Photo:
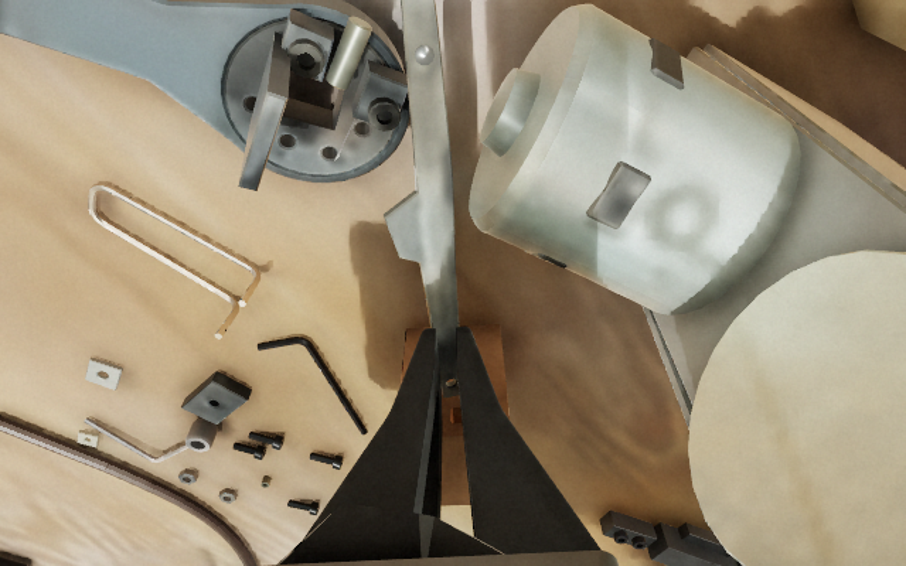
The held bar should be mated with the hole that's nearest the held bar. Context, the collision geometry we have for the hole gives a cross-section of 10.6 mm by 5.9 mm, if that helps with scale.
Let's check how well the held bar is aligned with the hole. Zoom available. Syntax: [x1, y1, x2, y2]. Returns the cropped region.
[410, 310, 560, 460]
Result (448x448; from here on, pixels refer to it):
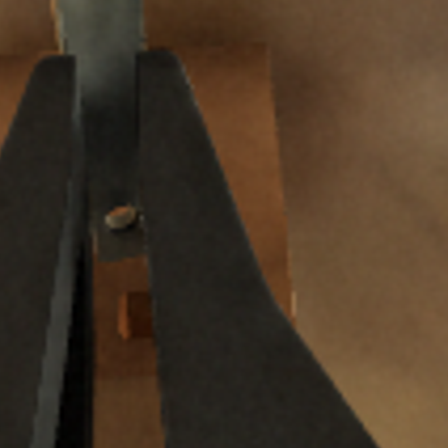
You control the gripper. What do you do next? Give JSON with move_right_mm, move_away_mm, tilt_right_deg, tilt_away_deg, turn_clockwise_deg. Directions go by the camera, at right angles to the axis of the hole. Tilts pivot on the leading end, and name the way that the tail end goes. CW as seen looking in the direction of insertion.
{"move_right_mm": 4.1, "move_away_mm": -1.6, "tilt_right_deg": 1, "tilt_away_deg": 0, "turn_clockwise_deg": 15}
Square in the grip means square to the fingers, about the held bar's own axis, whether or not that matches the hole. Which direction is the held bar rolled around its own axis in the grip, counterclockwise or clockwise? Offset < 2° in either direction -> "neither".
counterclockwise
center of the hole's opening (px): [176, 313]
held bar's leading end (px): [126, 251]
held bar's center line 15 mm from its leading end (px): [113, 128]
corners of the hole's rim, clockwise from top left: [119, 292], [231, 288], [234, 335], [119, 339]
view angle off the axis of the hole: 43°
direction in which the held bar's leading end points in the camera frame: [0.07, 0.82, 0.57]
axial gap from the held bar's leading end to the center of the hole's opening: 7 mm
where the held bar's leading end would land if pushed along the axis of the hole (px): [130, 304]
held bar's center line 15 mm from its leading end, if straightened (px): [117, 127]
